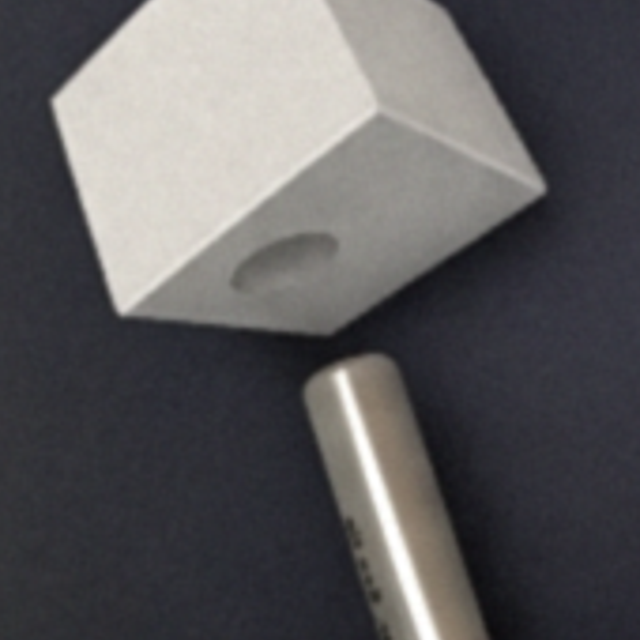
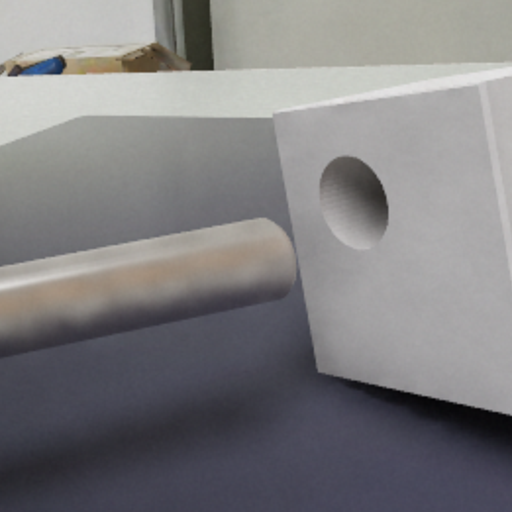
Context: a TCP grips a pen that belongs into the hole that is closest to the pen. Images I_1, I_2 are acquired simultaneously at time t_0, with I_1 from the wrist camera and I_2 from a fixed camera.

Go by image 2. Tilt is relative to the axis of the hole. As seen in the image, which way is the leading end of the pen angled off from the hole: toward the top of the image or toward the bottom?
bottom

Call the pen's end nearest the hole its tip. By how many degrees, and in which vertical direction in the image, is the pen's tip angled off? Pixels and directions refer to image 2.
2.8° down

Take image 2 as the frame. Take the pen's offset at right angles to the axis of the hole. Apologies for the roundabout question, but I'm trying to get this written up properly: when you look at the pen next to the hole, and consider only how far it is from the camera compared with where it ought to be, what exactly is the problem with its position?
It's too far from the camera

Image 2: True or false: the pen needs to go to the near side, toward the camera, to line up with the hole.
True

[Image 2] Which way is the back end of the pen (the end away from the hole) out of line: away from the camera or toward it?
Away from the camera

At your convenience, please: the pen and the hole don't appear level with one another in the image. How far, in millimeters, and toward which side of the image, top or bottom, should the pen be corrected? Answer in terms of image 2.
Toward the top, 4.5 mm
